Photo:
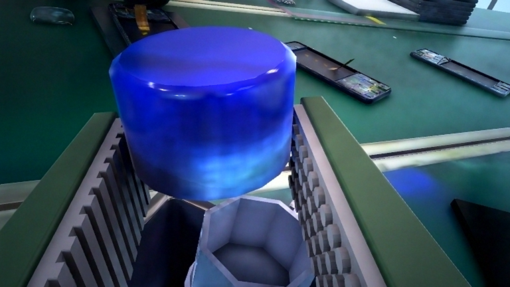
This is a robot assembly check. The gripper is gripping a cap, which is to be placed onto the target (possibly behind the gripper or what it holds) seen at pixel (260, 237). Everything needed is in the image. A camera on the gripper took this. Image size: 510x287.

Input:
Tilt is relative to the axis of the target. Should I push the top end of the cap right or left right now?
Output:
Right

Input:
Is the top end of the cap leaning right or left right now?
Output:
Left

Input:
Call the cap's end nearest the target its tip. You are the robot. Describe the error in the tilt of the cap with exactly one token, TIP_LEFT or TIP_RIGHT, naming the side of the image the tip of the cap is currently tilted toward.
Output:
TIP_RIGHT

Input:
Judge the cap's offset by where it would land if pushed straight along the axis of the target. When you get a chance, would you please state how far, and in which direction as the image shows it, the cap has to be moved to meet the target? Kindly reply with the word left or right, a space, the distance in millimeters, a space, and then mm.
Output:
right 16 mm

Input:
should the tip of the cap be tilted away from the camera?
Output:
no

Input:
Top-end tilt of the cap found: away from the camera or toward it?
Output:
The top end is tilted 2° toward the camera.

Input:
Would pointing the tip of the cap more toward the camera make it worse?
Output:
No

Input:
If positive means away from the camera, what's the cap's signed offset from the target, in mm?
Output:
+7 mm
